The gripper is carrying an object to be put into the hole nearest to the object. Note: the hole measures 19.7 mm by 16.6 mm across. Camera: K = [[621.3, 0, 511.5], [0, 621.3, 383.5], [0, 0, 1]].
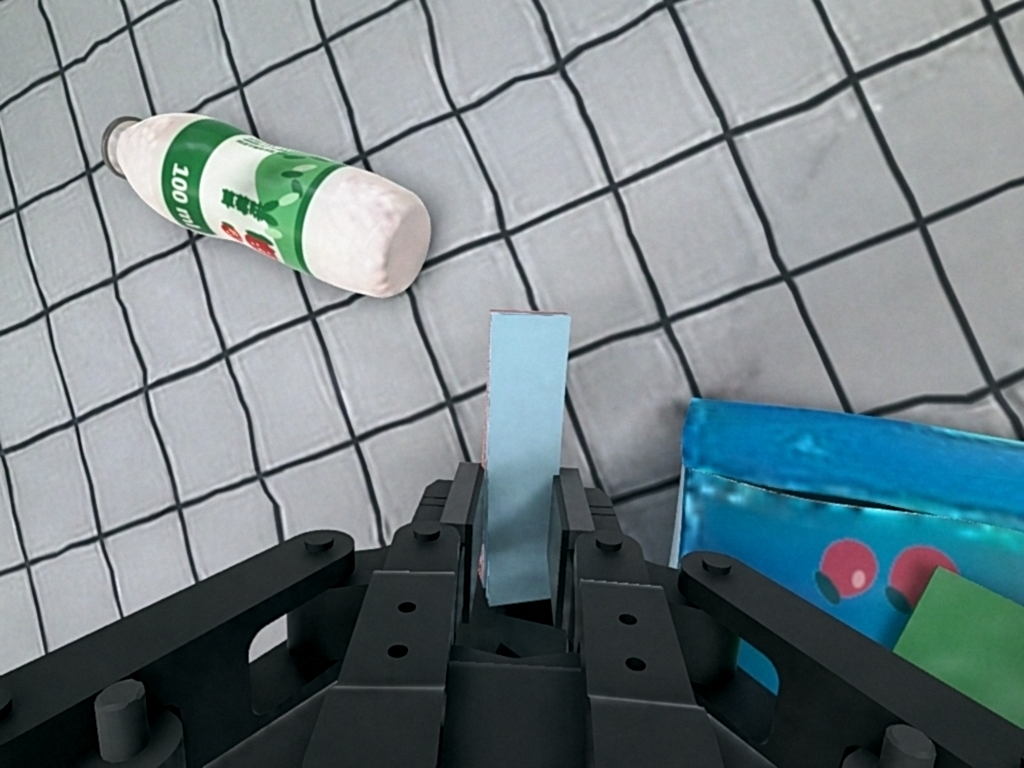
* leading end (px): (513, 581)
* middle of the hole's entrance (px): (536, 603)
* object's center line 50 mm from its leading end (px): (525, 416)
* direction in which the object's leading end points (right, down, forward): [-0.05, 0.91, 0.41]
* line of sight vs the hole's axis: 58.2°
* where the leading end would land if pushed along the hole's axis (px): (512, 593)
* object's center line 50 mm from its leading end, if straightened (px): (527, 401)
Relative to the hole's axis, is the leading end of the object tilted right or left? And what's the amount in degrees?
right, 0.1°
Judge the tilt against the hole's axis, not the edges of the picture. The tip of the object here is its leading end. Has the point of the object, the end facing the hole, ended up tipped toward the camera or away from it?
Away from it
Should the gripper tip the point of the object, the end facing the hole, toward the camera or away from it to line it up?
Toward the camera
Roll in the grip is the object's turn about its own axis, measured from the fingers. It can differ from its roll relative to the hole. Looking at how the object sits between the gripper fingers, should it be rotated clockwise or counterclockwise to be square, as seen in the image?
Clockwise
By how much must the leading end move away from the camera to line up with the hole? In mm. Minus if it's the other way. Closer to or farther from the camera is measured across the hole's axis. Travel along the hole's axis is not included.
-4
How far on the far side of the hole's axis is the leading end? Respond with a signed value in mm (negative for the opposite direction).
4
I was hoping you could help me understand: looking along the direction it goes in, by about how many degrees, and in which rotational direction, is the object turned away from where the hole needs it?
29.9° counterclockwise
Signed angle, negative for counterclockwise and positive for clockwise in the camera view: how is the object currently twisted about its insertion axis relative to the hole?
-29.9°
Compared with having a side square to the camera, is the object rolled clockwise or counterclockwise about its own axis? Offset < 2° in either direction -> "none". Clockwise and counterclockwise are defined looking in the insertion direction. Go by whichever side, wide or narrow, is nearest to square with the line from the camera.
counterclockwise
